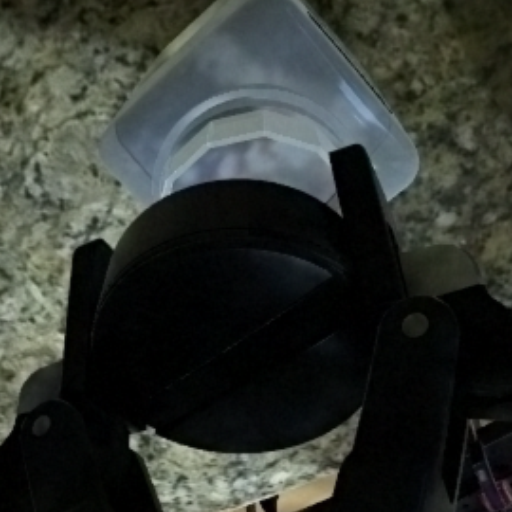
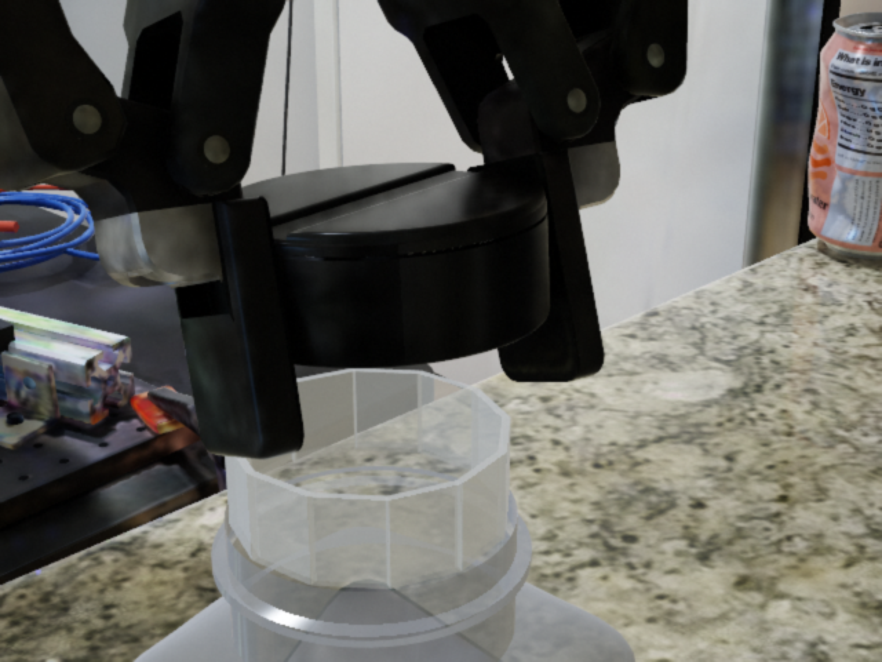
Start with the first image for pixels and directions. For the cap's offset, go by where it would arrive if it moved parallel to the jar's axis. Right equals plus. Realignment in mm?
3.9 mm
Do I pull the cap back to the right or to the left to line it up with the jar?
right
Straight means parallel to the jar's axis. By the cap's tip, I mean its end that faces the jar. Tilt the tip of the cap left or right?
Right
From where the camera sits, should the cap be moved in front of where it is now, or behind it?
in front
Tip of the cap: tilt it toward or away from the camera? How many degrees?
Away, 7°
